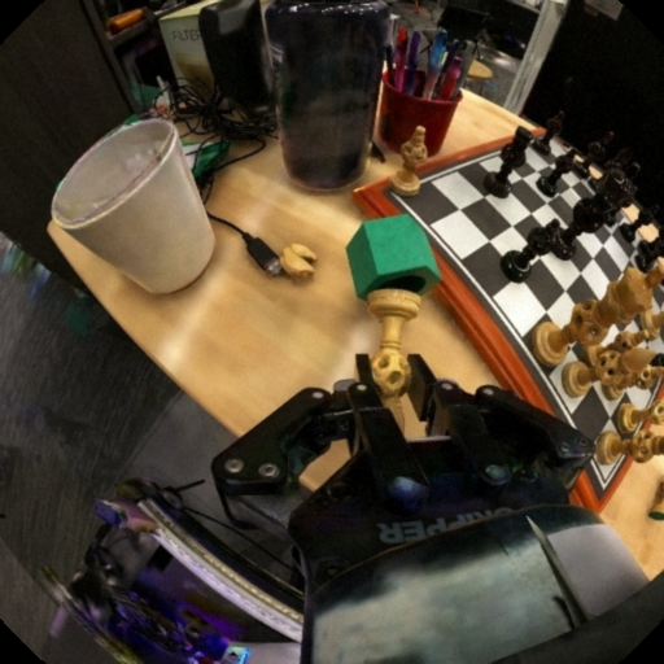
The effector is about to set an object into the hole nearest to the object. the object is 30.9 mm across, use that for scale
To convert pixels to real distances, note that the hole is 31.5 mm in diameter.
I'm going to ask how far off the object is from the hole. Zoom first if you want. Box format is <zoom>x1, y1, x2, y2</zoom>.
<zoom>290, 240, 510, 460</zoom>
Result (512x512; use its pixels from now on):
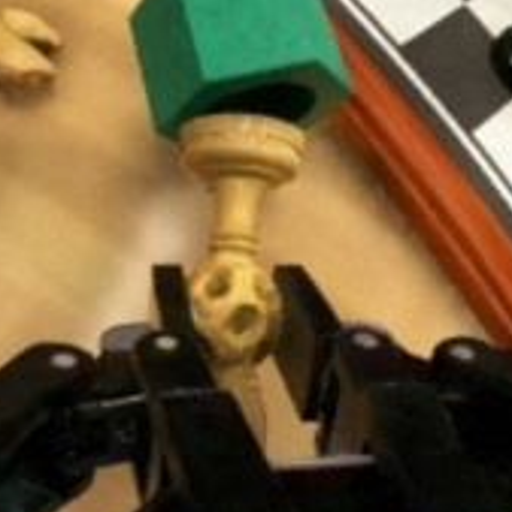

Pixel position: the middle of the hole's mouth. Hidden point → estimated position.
(257, 113)

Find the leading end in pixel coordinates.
(241, 135)

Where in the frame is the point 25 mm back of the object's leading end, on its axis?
(236, 234)

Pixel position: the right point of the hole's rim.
(317, 97)

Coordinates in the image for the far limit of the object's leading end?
(248, 154)

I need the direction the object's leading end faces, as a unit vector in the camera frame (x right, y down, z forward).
[0.11, -0.97, 0.20]

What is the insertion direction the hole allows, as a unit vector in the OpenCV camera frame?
[-0.17, -0.94, 0.31]

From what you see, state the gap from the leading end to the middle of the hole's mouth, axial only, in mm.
5.1

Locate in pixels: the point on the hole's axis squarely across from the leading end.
(262, 131)

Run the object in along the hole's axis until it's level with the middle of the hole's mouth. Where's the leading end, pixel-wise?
(236, 117)

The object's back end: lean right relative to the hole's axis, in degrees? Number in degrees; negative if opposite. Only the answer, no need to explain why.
-17

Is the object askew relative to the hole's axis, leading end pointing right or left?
Right
